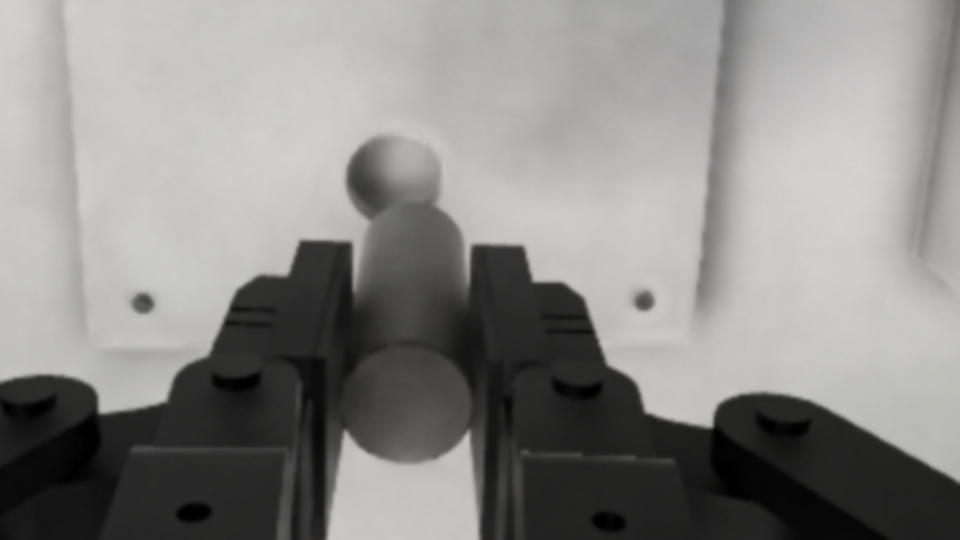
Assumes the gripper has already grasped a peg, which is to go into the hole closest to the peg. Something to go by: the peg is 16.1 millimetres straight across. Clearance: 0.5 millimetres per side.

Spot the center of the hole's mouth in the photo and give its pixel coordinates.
(395, 179)
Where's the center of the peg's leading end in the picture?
(413, 250)
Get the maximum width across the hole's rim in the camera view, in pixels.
98 px
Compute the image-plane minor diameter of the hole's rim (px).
92 px
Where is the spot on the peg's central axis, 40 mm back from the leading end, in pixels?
(408, 367)
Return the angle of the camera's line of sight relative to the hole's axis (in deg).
19°
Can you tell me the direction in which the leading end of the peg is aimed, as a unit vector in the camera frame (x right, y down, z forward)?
[0.01, -0.29, 0.96]
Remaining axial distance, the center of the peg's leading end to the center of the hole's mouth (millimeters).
25.5 mm
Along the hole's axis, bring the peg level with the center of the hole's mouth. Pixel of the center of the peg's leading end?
(406, 195)
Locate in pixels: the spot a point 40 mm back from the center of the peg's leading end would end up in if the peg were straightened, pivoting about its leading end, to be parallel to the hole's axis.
(428, 371)
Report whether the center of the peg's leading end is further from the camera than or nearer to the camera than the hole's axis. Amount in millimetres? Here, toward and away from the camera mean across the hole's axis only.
further, 3.1 mm
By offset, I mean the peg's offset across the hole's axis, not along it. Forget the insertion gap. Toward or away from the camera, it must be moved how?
Toward the camera
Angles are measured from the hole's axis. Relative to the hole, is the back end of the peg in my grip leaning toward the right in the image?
No
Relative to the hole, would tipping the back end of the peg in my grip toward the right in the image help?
Yes
